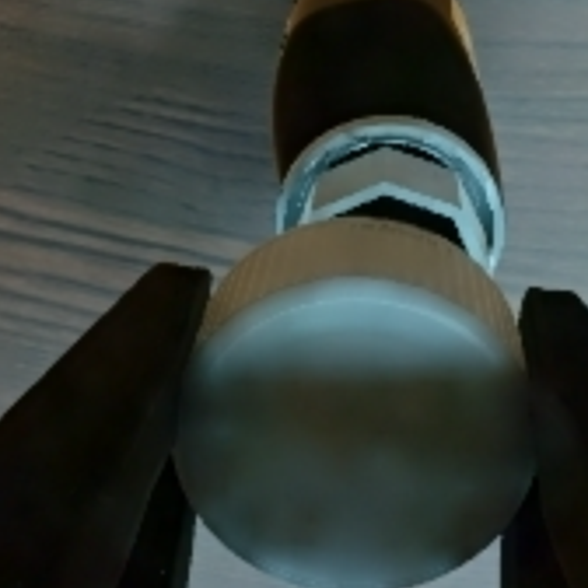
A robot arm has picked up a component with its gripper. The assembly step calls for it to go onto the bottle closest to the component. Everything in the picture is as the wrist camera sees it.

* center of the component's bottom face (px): (358, 371)
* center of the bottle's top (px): (387, 279)
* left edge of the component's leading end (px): (194, 362)
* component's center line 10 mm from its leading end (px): (355, 421)
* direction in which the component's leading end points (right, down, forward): [0.02, -0.11, 0.99]
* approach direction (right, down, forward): [0.03, -0.23, 0.97]
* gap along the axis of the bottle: 30.1 mm
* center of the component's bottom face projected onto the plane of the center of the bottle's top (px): (367, 236)
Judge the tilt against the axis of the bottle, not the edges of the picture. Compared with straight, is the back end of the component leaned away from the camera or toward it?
Toward the camera
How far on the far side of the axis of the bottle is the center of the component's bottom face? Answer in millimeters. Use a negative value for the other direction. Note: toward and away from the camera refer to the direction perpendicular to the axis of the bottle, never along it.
-5.3
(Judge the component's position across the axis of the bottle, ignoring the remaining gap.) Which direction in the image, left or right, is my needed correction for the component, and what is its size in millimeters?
Right, 2.6 mm
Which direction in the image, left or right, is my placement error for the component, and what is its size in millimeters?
Left, 2.6 mm
